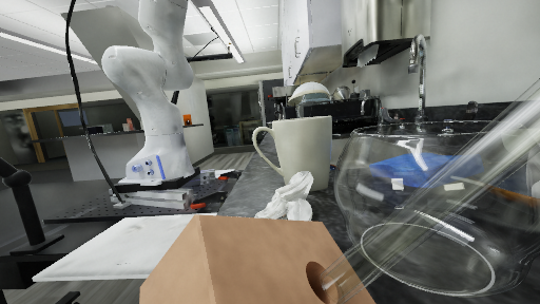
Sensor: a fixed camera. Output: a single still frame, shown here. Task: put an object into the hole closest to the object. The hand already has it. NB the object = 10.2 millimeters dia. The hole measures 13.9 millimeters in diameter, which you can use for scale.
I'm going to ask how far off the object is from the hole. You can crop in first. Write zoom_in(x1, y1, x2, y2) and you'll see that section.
zoom_in(280, 144, 440, 304)
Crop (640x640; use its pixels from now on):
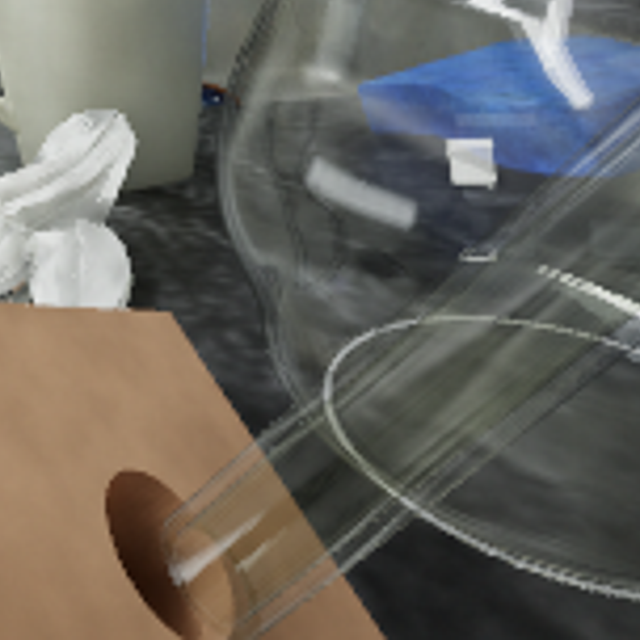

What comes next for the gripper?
Swing the object's tail end 3° down in the image, pivoting on its leading end. Move the object 3.0 mm up in the image and 2.0 mm closer to the camera. Then slide it straight in.

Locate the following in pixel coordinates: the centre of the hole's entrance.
(169,552)

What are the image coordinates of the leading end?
(209,576)

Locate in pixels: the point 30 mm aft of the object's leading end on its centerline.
(484,347)

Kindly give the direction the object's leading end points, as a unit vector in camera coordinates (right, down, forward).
[-0.55, 0.77, 0.33]

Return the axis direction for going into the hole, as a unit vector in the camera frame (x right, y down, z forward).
[-0.60, 0.73, 0.34]

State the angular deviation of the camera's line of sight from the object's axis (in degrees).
57°

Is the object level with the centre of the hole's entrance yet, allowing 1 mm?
yes

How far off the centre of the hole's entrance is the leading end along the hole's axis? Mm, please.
0.9 mm

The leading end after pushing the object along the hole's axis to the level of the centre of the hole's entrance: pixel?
(202,581)
